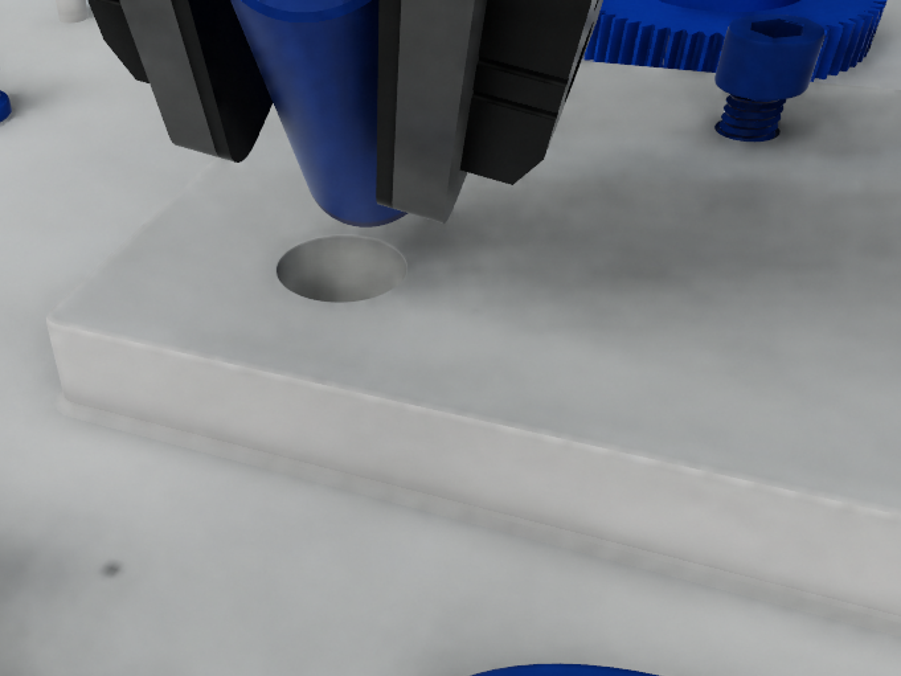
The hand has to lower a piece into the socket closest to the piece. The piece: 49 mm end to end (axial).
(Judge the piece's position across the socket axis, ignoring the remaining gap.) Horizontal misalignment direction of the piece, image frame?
right
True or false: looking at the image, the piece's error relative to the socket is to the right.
True
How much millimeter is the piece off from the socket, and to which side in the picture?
3.5 mm to the right
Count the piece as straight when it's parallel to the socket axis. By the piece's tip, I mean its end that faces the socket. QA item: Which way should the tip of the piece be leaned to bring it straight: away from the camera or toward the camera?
The tip should be leaned 44° toward the camera.
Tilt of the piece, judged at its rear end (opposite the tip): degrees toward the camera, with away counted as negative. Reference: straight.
44°
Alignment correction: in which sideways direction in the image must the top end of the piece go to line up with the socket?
Right
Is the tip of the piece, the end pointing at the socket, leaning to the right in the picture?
Yes
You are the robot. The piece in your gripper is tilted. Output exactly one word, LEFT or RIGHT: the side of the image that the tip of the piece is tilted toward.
RIGHT
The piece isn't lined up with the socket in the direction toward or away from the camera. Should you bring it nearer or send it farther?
Nearer
